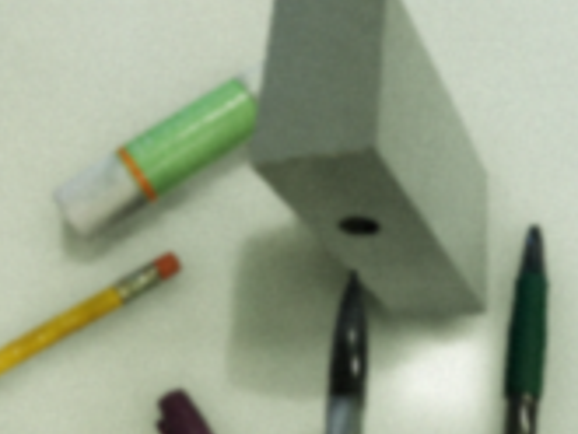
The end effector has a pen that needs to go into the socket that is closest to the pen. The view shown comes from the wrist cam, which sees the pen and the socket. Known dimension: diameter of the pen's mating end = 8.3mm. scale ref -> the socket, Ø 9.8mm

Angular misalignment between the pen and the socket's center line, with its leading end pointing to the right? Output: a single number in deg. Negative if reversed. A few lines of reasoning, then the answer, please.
Leading end at (354, 270)
30 mm back along its center line: (346, 406)
If it were straight, that would be at (343, 404)
The difference has a component of 2.3 px to the right
At about 4.8 px/mm, that's 2.3 / 4.8 = 0.5 mm
Its tail end leans asin(0.5 / 30) = 1° that way, so its leading end points to the left
So: -1

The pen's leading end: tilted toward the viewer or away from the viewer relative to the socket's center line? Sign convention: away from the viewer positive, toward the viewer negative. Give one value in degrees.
-4

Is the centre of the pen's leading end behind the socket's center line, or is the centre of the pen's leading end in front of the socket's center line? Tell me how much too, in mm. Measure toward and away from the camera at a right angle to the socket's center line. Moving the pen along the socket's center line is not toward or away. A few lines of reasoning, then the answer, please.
Leading end at (354, 270), socket at (358, 226)
Gap along the axis ≈ 11.6 mm
Pushed straight in, it lands at (357, 222)
Its miss has a component of 3.6 px toward the viewer
Scale that way ≈ 1.88 px/mm
Offset = 3.6 / 1.88 = 1.9 mm
So: In front, 1.9 mm
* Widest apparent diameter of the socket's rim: 43 px
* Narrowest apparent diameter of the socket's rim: 18 px
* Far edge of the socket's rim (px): (358, 235)
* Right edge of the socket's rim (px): (380, 228)
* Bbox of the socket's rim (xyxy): [337, 217, 380, 235]
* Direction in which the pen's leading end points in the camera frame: [0.07, -0.94, 0.33]
